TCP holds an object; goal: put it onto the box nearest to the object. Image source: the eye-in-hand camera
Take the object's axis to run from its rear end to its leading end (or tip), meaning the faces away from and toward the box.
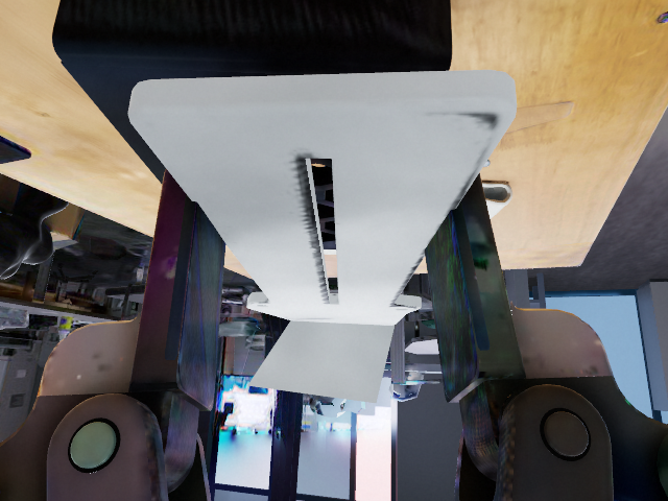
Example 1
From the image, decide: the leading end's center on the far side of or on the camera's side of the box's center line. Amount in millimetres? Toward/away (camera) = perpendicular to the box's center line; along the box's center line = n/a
camera's side, 18.2 mm

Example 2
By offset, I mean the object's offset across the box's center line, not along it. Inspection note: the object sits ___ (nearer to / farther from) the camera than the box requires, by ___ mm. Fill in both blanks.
Nearer to, 18.2 mm

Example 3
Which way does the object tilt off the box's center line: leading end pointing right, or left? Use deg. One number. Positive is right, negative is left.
-0.4

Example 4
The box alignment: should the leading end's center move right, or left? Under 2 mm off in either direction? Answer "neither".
left

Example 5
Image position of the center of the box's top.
(282, 193)

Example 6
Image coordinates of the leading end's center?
(341, 270)

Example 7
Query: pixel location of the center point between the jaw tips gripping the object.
(325, 184)

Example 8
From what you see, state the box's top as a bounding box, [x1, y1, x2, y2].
[45, 48, 455, 252]

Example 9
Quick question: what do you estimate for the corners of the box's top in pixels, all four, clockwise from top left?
(45, 48), (455, 66), (379, 252), (212, 246)

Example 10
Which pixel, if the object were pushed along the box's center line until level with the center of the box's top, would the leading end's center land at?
(344, 173)
